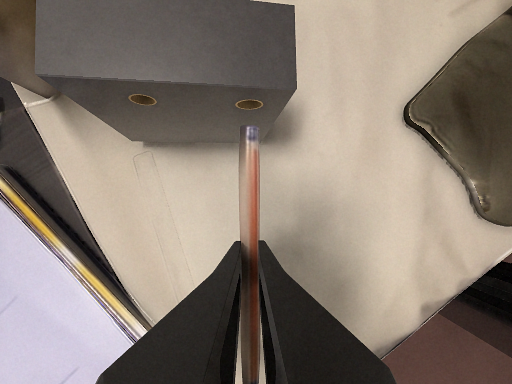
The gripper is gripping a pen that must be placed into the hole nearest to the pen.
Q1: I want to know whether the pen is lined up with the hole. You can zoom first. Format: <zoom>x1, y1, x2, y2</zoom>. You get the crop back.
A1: <zoom>160, 60, 300, 200</zoom>
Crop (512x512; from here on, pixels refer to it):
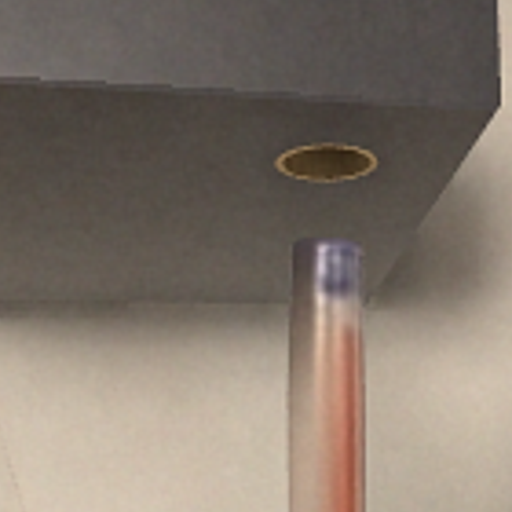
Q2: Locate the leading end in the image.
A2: (327, 244)
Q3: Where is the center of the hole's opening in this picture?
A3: (326, 163)
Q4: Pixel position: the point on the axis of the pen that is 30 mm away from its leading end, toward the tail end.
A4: (327, 472)
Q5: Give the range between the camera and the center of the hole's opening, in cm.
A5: 11.8 cm
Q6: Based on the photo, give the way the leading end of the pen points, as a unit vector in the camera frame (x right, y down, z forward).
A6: [0.00, -1.00, -0.05]
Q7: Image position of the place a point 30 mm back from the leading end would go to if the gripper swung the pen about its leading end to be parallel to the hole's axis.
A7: (331, 472)
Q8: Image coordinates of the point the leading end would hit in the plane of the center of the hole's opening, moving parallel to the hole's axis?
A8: (325, 165)
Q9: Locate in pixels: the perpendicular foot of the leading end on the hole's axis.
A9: (328, 243)
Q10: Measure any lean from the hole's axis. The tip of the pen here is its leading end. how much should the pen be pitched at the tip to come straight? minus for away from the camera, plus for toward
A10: -5°
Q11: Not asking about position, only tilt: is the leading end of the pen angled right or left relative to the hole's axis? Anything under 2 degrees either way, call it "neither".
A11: neither
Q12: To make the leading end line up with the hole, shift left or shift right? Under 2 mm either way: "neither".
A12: neither
